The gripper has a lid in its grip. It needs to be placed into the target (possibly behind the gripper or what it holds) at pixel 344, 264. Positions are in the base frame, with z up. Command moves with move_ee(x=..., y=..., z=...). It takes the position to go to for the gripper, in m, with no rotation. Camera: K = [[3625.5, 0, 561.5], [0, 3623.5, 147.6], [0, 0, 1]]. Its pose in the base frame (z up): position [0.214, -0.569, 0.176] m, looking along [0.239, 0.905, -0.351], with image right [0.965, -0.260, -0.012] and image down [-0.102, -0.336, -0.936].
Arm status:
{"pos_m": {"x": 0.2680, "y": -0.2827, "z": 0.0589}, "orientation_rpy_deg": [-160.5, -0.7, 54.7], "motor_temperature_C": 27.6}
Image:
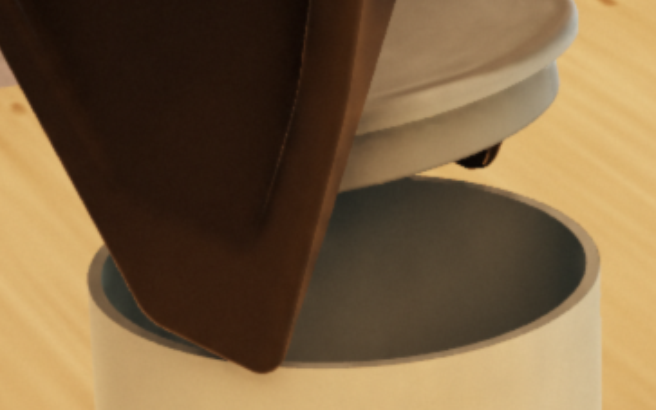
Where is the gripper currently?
{"x": 0.2680, "y": -0.2827, "z": 0.0589}
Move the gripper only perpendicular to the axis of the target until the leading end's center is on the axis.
move_ee(x=0.2691, y=-0.2848, z=0.0589)
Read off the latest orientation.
[-160.5, -0.7, 54.7]
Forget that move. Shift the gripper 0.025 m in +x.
move_ee(x=0.2930, y=-0.2827, z=0.0589)
